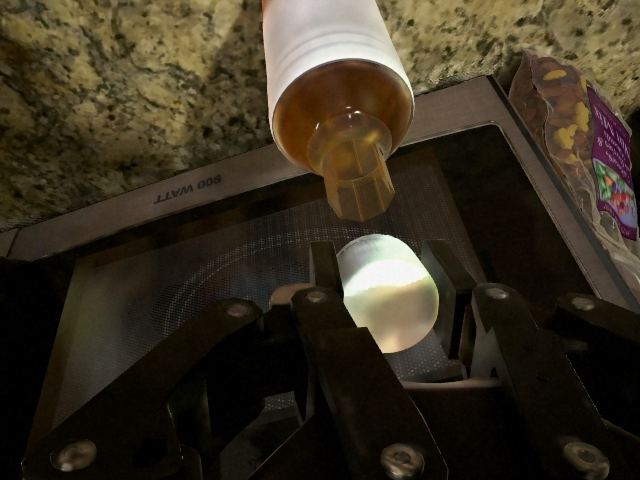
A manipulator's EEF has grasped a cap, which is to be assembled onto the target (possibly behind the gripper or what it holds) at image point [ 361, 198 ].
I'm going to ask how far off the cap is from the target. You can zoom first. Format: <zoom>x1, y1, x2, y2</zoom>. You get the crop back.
<zoom>200, 120, 500, 420</zoom>
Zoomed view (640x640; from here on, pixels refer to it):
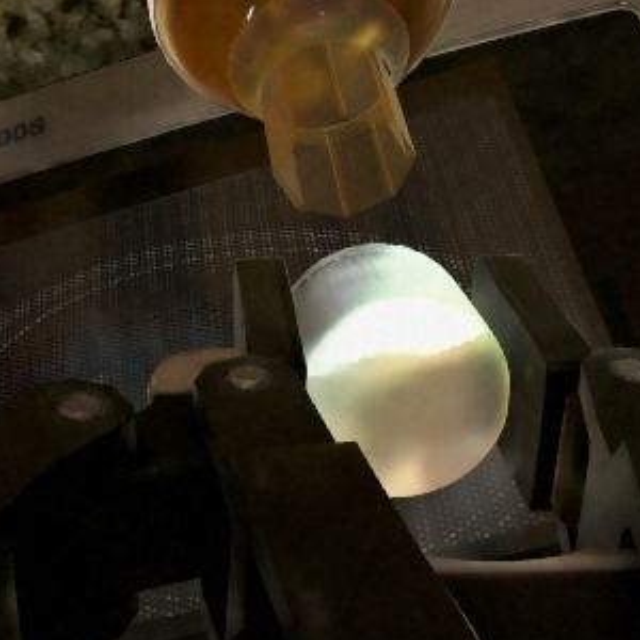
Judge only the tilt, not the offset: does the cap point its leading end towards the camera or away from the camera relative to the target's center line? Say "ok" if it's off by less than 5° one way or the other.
Away
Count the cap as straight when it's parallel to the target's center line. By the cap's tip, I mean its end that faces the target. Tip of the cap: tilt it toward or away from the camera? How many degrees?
Toward, 27°
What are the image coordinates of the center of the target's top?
x=345, y=166
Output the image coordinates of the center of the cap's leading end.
x=372, y=336
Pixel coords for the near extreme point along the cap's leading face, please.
x=347, y=246
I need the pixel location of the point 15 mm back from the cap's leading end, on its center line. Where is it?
x=389, y=380
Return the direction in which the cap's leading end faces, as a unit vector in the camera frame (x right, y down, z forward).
[-0.06, -0.34, 0.94]
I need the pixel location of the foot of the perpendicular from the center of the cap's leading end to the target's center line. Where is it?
x=386, y=334
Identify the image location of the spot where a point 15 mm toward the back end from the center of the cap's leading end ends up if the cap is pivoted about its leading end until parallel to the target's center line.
x=391, y=417
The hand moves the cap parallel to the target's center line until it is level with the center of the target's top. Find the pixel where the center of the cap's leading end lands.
x=333, y=168
